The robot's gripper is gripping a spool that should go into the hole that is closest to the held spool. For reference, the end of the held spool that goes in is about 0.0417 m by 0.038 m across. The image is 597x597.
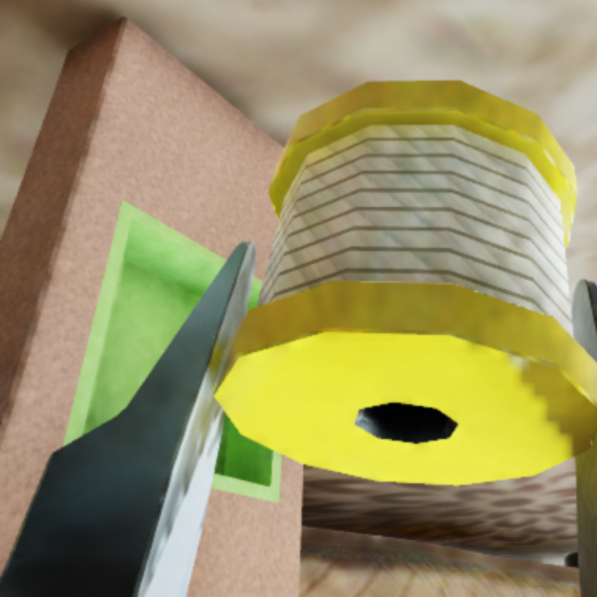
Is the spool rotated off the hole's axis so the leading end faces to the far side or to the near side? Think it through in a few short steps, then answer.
If it were straight, the spool would be seen about 55° from end-on
It's seen about 49° from end-on
Its back end leans 55 - 49 = 6° to the near side, so its leading end points to the far side
Answer: Far side
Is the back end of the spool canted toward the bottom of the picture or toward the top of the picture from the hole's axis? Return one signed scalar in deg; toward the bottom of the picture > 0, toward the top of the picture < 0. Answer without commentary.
1
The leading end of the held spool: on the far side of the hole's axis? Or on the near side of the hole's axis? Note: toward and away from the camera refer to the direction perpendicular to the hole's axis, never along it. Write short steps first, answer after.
Leading end at (295, 328), hole at (203, 356)
Gap along the axis ≈ 30.9 mm
Pushed straight in, it lands at (156, 372)
Its miss has a component of 49.4 px to the near side
Scale that way ≈ 4.09 px/mm
Offset = 49.4 / 4.09 = 12.1 mm
Answer: Near side
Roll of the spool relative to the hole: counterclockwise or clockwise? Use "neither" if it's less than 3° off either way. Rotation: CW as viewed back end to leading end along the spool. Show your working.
Across its leading end, its midline runs from (270, 449) to (315, 233)
Matched to the hole, that would run from (283, 454) to (305, 225)
So it's rolled about 8° clockwise
Answer: Clockwise
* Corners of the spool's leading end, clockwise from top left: (281, 205), (345, 258), (311, 469), (225, 427)
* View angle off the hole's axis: 47°
